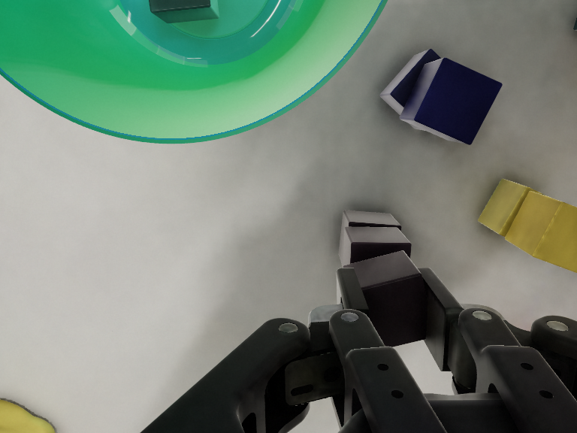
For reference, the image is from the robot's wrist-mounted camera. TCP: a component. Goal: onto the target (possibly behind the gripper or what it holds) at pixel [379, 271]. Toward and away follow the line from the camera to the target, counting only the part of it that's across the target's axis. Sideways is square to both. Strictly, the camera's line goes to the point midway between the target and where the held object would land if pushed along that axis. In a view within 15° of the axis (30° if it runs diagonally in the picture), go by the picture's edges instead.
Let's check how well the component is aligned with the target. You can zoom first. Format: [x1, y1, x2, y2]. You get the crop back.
[320, 210, 470, 360]
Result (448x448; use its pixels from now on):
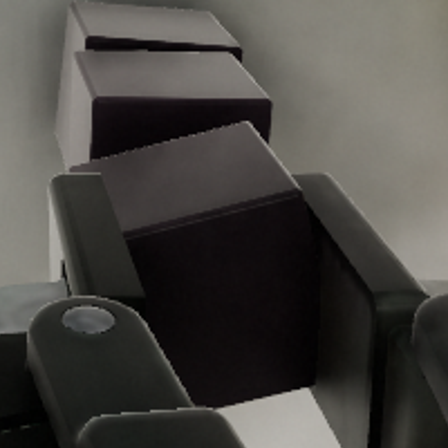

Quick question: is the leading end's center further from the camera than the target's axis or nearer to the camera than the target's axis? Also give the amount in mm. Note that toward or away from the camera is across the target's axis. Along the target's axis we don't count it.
Further, 2 mm

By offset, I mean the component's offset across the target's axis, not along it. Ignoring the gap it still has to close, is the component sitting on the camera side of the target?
No

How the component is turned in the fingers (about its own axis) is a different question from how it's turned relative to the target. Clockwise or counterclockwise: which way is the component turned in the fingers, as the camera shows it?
counterclockwise

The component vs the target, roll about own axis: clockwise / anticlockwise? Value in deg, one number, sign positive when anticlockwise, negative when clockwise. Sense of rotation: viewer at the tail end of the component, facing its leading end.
16

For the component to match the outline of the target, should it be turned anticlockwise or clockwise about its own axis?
Clockwise

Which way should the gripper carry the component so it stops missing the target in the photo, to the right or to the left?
It should carry it to the right.
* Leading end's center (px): (177, 226)
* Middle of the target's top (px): (178, 183)
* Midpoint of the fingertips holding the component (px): (184, 239)
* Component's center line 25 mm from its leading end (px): (218, 311)
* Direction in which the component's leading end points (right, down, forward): [0.01, -0.24, 0.97]
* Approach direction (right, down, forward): [0.01, -0.25, 0.97]
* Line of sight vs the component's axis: 26°
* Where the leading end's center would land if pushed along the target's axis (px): (166, 203)
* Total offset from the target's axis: 3 mm
